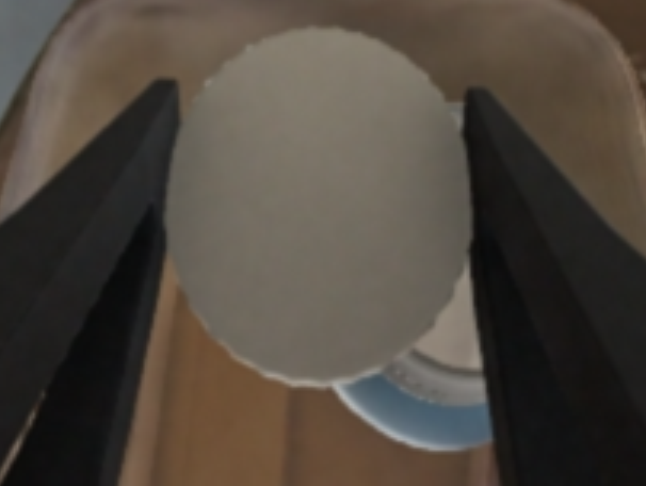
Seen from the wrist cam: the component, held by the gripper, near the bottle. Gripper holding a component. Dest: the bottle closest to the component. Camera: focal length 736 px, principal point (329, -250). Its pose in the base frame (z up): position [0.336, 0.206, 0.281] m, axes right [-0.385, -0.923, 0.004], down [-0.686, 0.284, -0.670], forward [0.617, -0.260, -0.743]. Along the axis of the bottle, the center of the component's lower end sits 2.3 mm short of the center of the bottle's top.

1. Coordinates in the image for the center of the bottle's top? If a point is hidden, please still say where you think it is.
(462, 227)
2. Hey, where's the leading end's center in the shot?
(319, 201)
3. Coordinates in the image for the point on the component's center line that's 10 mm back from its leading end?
(319, 185)
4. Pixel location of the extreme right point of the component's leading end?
(460, 201)
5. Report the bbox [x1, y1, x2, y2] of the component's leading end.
[177, 58, 461, 386]
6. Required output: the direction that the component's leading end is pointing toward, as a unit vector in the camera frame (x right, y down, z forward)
[-0.01, 0.67, 0.74]
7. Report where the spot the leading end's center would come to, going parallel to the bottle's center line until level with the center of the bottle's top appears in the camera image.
(319, 204)
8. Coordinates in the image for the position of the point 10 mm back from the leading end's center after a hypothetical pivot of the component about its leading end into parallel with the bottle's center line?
(319, 185)
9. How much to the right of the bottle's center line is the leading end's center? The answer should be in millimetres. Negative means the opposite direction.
-21
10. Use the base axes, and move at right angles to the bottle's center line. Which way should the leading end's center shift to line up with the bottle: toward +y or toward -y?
-y
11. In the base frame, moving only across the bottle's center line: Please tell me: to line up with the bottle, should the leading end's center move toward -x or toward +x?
-x
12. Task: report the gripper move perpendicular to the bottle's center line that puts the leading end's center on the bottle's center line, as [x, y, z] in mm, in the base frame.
[-10.5, -18.0, 0.0]
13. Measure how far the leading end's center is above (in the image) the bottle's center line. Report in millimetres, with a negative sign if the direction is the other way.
3
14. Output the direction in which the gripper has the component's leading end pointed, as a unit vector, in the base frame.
[0.00, 0.00, -1.00]
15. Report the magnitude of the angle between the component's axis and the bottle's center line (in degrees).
0
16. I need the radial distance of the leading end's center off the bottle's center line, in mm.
21
